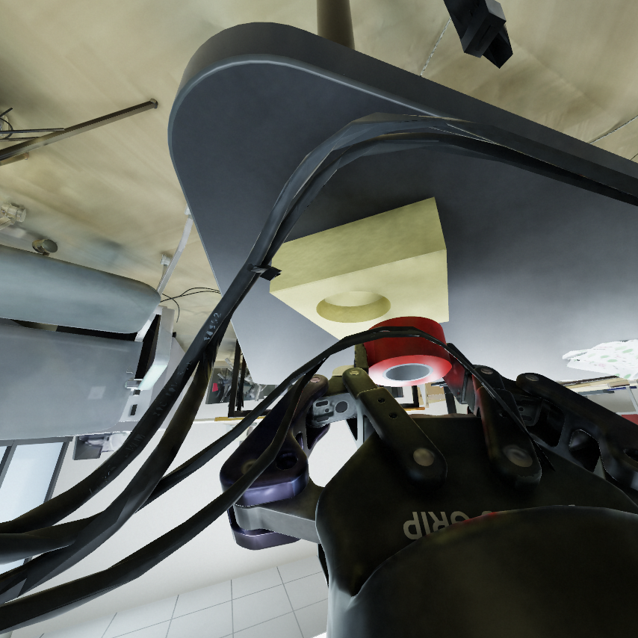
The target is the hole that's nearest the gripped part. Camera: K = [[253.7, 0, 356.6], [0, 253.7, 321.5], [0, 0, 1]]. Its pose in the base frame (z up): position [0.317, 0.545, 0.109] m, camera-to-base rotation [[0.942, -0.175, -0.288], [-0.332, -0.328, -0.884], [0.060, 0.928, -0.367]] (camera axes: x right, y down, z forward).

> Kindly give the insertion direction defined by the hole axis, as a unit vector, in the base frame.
[0.00, 0.00, -1.00]

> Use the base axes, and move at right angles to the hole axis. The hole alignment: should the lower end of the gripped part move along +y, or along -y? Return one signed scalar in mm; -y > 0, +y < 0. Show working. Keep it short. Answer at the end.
Move right ≈ -31.0 mm, along [0.97, -0.23, 0.00]
Move farther from the camera ≈ 2.7 mm, along [-0.23, -0.97, 0.00]
y: -31.0 × -0.23 + 2.7 × -0.97 = 4.5 mm
Final answer: -4.5

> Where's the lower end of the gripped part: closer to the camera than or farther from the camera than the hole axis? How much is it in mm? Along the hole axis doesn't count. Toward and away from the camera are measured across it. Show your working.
Leading end at x=402, y=337, hole at x=353, y=309
Gap along the axis ≈ 24.9 mm
Pushed straight in, it lands at x=397, y=303
Its miss has a component of 1.6 px closer to the camera
Scale that way ≈ 0.6 px/mm
Offset = 1.6 / 0.6 = 2.7 mm
Final answer: closer, 2.7 mm

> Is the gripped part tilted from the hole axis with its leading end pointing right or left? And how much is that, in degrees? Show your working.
Leading end at x=402, y=337
20 mm back along its center line: x=406, y=366
If it were straight, that would be at x=406, y=368
The difference has a component of 0.3 px left
At about 1.64 px/mm, that's 0.3 / 1.64 = 0.2 mm
Its rear end leans asin(0.2 / 20) = 1° that way, so its leading end points right
Final answer: right, 1°

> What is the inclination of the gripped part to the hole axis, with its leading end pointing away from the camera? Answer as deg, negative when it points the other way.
11

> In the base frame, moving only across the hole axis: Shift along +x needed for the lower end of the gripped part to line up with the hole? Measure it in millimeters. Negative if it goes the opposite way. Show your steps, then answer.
Move right ≈ -31.0 mm, along [0.97, -0.23, 0.00]
Move farther from the camera ≈ 2.7 mm, along [-0.23, -0.97, 0.00]
x: -31.0 × 0.97 + 2.7 × -0.23 = -30.7 mm
Final answer: -30.7

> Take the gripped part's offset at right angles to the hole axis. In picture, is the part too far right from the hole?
Yes

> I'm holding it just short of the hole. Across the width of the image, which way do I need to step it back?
To the left.

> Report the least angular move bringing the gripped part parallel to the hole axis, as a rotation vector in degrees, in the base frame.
[11, -2, 0]
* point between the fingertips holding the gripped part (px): x=401, y=354
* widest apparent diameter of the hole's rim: 75 px
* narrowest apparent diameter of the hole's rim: 31 px
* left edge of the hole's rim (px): x=317, y=312
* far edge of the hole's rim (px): x=357, y=322
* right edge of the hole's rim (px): x=391, y=305
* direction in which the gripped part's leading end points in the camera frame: [-0.03, -0.85, 0.53]
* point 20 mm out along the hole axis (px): x=355, y=336
